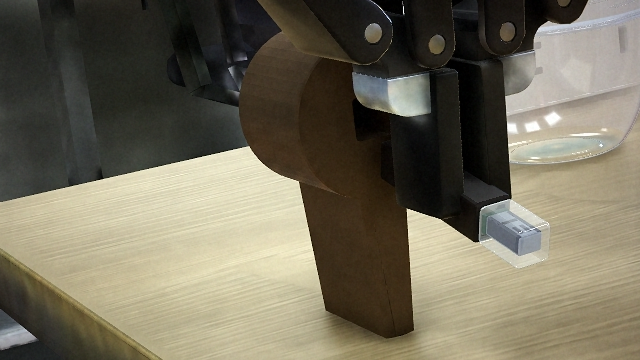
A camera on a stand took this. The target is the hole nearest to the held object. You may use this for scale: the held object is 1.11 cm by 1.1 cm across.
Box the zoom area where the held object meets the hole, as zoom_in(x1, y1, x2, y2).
zoom_in(260, 30, 470, 240)
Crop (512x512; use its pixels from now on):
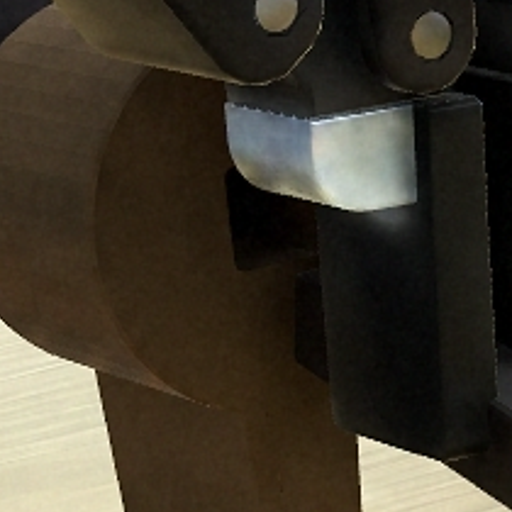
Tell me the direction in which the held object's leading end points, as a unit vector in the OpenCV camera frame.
[-0.52, -0.37, 0.77]
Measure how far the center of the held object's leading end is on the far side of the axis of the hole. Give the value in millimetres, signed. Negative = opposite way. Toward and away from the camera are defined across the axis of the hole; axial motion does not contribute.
6.8
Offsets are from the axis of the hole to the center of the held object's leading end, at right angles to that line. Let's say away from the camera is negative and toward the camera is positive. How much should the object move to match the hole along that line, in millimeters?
+6.8 mm
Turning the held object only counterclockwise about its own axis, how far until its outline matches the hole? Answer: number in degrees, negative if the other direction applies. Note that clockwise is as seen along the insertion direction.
0
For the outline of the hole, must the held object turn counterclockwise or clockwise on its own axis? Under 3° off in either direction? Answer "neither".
neither
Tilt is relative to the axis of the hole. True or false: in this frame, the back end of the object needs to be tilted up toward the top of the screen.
True
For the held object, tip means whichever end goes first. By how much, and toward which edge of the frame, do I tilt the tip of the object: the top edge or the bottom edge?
12° toward the bottom edge
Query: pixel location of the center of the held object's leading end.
(331, 305)
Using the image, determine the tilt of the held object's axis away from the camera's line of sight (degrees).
41°
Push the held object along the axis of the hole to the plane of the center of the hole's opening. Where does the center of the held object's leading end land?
(309, 299)
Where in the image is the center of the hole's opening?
(276, 210)
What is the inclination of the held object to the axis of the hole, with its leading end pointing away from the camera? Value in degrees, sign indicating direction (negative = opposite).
-9
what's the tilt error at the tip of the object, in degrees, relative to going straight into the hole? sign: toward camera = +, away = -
+9°
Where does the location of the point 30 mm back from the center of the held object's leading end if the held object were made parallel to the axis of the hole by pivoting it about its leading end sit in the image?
(471, 342)
